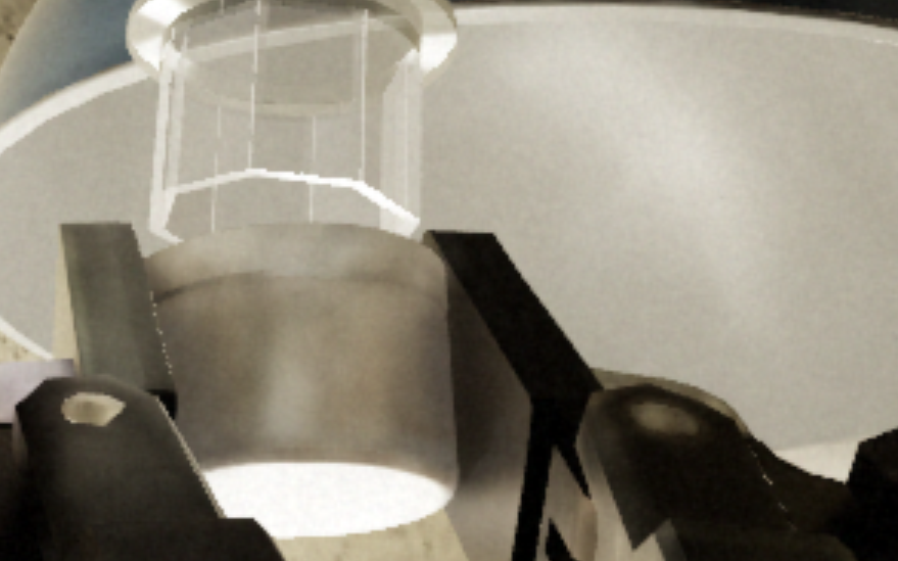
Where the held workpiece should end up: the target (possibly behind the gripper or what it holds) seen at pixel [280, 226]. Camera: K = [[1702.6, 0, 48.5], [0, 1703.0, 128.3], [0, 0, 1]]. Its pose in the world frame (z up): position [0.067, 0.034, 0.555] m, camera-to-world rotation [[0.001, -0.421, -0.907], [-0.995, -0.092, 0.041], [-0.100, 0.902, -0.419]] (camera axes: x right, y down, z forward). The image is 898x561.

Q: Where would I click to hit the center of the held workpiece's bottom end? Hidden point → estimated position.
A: [281, 284]

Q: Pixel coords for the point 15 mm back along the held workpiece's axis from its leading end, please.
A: [290, 433]

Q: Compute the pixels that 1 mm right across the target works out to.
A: 10.5

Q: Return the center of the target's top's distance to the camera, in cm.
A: 16.6 cm

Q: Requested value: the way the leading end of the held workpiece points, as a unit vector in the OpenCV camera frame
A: [0.00, -0.89, 0.45]

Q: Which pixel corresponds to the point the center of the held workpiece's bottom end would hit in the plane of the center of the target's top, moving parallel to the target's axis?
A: [283, 244]

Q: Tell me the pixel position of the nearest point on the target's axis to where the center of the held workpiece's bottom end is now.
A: [278, 267]

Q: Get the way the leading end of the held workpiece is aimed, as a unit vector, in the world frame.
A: [-0.03, 0.10, -0.99]

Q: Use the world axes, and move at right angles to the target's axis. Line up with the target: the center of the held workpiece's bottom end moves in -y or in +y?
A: +y

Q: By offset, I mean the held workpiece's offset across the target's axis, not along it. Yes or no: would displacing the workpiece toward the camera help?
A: Yes

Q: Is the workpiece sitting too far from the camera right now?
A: Yes

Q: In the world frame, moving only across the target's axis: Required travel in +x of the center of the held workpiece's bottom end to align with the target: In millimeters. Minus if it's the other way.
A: 5

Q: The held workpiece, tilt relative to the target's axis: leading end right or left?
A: left

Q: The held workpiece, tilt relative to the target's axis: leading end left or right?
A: left

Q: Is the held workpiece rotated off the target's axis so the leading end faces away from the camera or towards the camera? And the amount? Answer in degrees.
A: 1° away

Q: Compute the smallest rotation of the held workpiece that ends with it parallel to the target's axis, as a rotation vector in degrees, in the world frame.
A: [-6, -2, 0]

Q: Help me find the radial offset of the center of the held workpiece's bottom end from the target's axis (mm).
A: 5
